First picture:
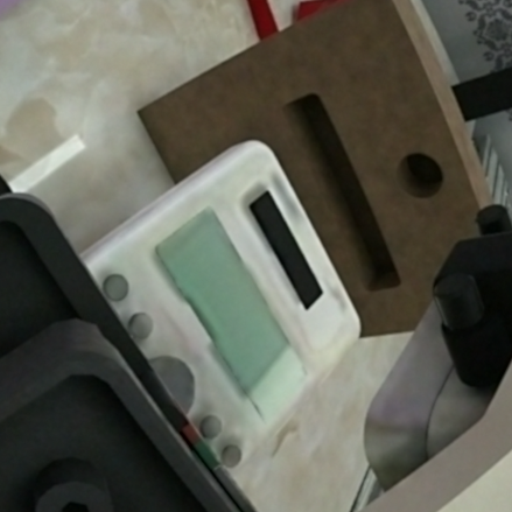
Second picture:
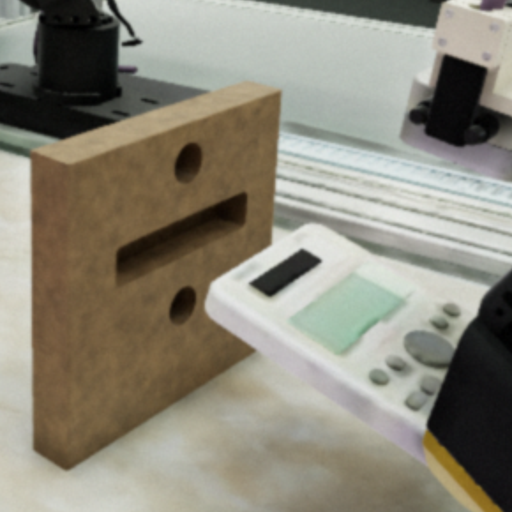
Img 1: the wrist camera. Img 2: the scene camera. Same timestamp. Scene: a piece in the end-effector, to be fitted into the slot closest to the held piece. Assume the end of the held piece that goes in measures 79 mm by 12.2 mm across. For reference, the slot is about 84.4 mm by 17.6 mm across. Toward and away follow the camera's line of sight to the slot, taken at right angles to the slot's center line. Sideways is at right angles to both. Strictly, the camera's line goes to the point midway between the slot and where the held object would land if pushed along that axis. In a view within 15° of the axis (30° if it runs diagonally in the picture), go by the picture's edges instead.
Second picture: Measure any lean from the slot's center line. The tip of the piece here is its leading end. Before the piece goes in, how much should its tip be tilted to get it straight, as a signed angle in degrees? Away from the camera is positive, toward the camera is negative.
+10°

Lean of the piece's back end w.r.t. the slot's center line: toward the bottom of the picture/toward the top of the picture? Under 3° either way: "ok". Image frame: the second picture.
down

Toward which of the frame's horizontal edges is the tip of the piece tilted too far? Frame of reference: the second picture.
Toward the top edge
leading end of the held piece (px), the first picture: [308, 239]
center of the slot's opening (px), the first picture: [344, 197]
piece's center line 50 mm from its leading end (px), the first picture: [207, 333]
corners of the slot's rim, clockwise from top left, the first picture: [279, 106], [317, 90], [403, 286], [366, 292]
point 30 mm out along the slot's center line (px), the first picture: [313, 232]
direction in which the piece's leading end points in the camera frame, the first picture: [0.67, -0.55, 0.50]
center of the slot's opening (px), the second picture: [185, 236]
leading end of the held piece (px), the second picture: [257, 260]
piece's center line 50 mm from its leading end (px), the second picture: [367, 329]
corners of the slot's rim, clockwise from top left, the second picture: [116, 248], [247, 189], [245, 226], [115, 289]
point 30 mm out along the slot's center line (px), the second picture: [243, 259]
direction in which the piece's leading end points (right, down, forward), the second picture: [-0.75, -0.43, 0.51]
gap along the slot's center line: 37 mm
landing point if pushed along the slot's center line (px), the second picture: [184, 232]
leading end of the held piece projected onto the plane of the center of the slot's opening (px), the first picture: [348, 194]
